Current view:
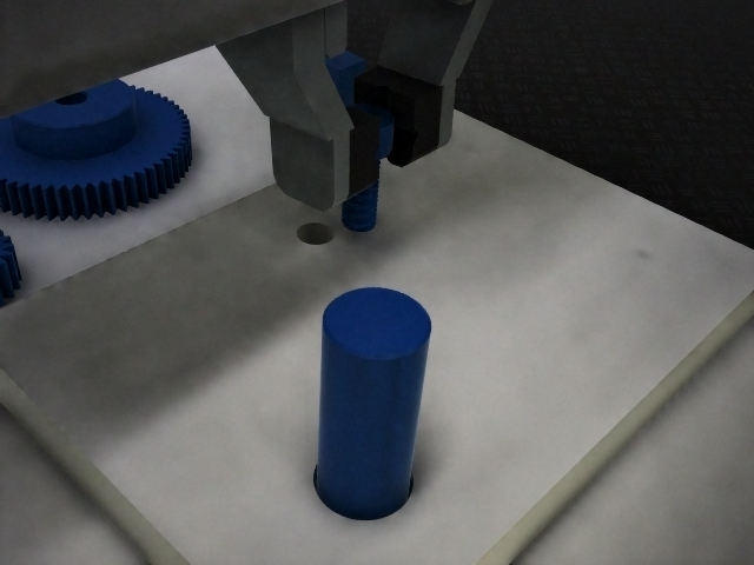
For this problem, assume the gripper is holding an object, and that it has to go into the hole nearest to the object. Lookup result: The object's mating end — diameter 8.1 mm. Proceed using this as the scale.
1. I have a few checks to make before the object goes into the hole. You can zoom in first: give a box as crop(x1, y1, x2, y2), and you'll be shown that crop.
crop(260, 110, 440, 290)
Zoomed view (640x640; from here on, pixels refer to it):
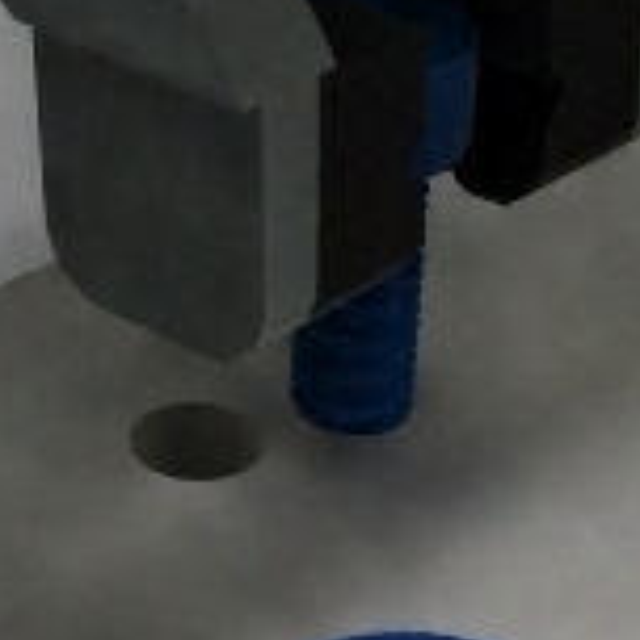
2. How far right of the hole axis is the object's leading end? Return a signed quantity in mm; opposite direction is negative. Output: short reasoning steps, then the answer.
Lower end at (351, 401), hole at (197, 439)
Gap along the axis ≈ 2.9 mm
Pushed straight in, it lands at (348, 437)
Its miss has a component of 151.0 px right
Scale that way ≈ 15.02 px/mm
Offset = 151.0 / 15.02 = 10.1 mm
So: +10.1
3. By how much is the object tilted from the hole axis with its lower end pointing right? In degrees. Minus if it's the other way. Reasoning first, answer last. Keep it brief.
Lower end at (351, 401)
10 mm back along its center line: (358, 272)
If it were straight, that would be at (359, 274)
The difference has a component of 0.2 px left
At about 15.56 px/mm, that's 0.2 / 15.56 = 0.0 mm
Its top leans asin(0.0 / 10) = 0° that way
So: 0
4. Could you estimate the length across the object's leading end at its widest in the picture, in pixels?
123 px
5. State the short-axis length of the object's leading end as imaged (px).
67 px
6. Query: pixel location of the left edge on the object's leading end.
(288, 398)
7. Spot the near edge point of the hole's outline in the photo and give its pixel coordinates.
(194, 478)
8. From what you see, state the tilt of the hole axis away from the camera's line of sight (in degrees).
55°
